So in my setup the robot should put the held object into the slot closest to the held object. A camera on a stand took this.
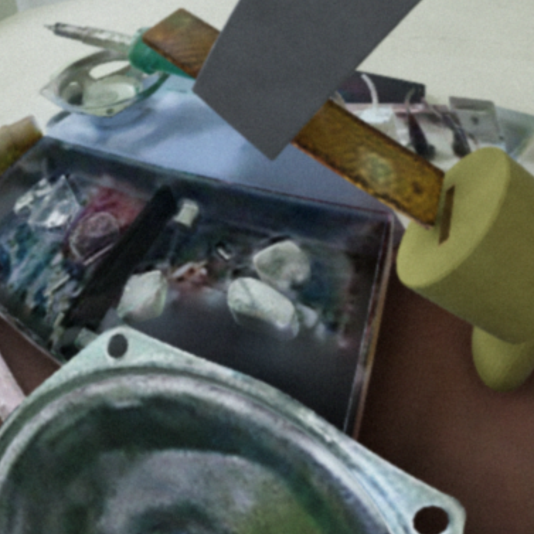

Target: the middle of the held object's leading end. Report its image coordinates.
(440, 202)
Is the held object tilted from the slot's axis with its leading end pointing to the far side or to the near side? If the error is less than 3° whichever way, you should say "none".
Near side
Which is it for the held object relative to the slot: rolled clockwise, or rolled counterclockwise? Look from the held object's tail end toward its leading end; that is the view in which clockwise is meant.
Clockwise
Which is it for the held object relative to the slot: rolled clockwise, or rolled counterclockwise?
Clockwise
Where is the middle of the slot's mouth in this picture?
(447, 212)
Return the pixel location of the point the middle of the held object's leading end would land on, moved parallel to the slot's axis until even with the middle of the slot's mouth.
(443, 204)
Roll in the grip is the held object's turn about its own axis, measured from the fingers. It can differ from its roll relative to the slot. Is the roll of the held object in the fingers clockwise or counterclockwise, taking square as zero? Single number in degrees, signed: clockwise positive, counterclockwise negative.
10.2
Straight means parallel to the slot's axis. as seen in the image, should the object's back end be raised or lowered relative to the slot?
it should be raised.
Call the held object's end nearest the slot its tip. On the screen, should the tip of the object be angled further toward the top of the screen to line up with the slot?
No
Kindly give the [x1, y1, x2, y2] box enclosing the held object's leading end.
[429, 175, 450, 232]
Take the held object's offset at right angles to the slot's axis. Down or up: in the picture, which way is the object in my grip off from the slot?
up
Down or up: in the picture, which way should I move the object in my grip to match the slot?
down
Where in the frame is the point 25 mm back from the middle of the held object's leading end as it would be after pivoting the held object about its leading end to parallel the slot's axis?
(344, 133)
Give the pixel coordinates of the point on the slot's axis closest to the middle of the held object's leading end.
(444, 210)
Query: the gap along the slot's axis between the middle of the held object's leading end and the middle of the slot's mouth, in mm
0.9
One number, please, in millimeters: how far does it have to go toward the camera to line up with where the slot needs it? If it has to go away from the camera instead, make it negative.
+4.1 mm
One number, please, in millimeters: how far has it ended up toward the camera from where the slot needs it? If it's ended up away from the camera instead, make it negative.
-4.1 mm
